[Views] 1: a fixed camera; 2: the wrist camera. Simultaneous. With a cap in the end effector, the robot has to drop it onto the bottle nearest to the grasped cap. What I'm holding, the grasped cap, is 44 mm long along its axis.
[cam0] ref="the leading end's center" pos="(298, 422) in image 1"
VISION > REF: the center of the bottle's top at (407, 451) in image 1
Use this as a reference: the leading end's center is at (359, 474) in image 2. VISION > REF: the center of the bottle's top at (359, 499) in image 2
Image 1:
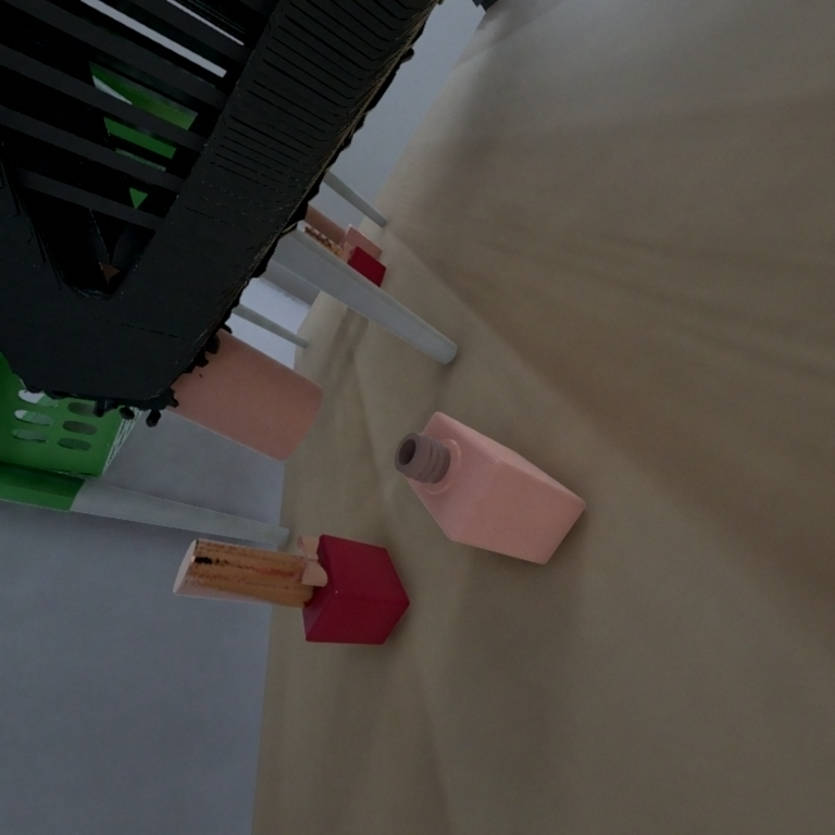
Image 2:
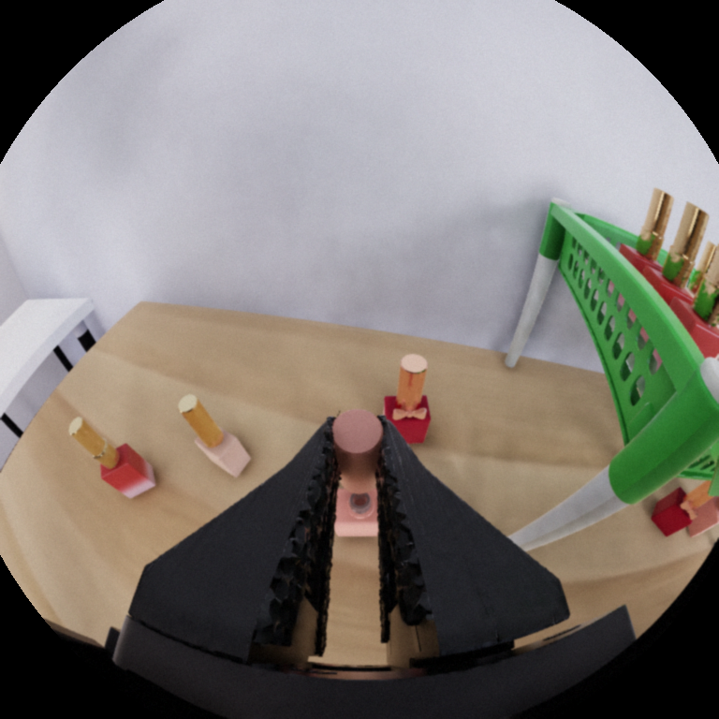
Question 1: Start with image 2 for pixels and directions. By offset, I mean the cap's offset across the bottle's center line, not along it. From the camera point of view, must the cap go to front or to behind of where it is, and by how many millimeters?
To front, 3.1 mm

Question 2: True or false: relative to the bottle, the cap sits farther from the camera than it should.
True

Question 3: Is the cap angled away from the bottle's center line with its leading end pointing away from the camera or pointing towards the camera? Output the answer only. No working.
Away

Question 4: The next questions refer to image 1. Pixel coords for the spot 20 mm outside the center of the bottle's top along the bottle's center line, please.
(332, 420)

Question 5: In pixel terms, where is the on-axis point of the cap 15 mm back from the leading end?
(223, 383)

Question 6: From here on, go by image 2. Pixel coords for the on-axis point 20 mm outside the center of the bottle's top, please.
(358, 486)

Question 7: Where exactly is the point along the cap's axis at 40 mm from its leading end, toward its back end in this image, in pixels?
(357, 436)

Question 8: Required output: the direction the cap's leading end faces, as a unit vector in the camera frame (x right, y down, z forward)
[0.01, 0.65, 0.76]

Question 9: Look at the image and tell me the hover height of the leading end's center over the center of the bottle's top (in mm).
25.9 mm

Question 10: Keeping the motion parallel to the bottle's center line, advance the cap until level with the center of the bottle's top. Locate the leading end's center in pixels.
(360, 493)

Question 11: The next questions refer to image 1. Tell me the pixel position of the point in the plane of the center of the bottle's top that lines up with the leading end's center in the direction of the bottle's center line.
(399, 462)
